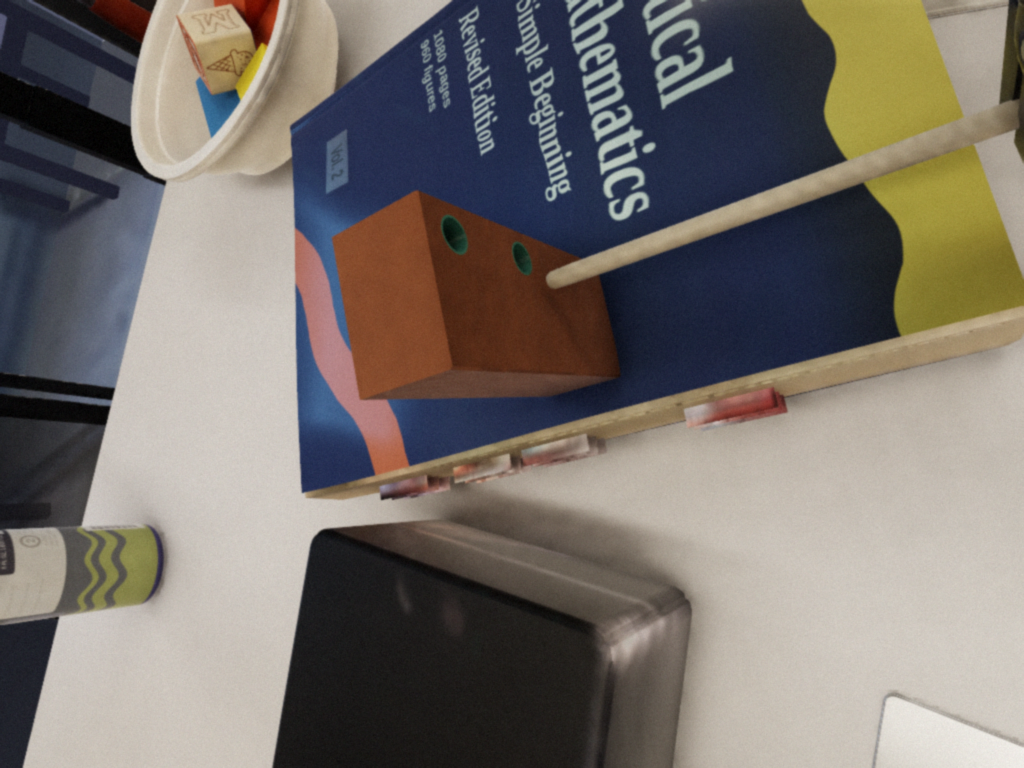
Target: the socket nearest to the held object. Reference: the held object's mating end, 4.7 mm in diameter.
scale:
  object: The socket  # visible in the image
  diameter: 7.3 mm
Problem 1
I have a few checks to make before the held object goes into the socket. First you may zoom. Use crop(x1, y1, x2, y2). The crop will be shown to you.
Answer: crop(510, 190, 660, 340)
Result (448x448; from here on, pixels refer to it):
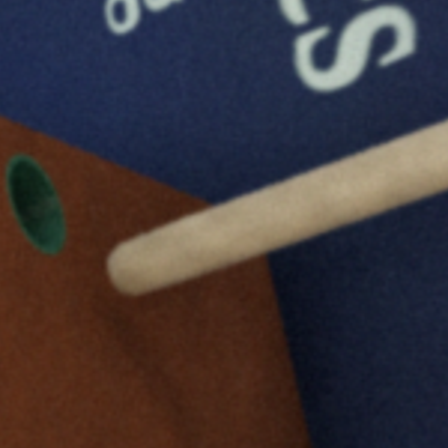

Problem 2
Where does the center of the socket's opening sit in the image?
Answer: (36, 204)

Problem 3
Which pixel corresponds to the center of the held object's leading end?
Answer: (117, 273)

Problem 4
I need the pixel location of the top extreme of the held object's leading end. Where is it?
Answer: (108, 248)

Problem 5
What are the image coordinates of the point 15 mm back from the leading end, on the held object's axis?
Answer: (288, 212)

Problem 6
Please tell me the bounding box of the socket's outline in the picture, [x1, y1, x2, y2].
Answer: [9, 159, 62, 249]

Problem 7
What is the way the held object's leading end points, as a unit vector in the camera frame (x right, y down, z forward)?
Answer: [-0.86, 0.24, 0.45]

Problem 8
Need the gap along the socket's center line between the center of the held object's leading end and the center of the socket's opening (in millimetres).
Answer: 2.3

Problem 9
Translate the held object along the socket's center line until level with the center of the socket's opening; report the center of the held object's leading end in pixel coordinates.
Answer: (93, 283)

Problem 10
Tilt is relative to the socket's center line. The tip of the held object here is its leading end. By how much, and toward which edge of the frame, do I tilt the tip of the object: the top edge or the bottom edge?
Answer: 1.6° toward the bottom edge

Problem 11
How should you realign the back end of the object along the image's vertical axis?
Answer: Tilt it up

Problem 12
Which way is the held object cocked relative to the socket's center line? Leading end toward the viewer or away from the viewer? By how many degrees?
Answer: 4.1° toward

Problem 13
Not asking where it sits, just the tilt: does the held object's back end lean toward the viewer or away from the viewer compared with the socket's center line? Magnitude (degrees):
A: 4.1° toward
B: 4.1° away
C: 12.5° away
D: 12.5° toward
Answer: B

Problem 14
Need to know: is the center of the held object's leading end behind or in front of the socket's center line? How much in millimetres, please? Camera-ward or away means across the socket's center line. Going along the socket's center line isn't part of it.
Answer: 4.5 mm behind

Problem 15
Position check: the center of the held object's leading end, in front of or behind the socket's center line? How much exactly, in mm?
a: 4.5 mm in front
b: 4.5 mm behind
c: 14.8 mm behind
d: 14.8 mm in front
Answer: b
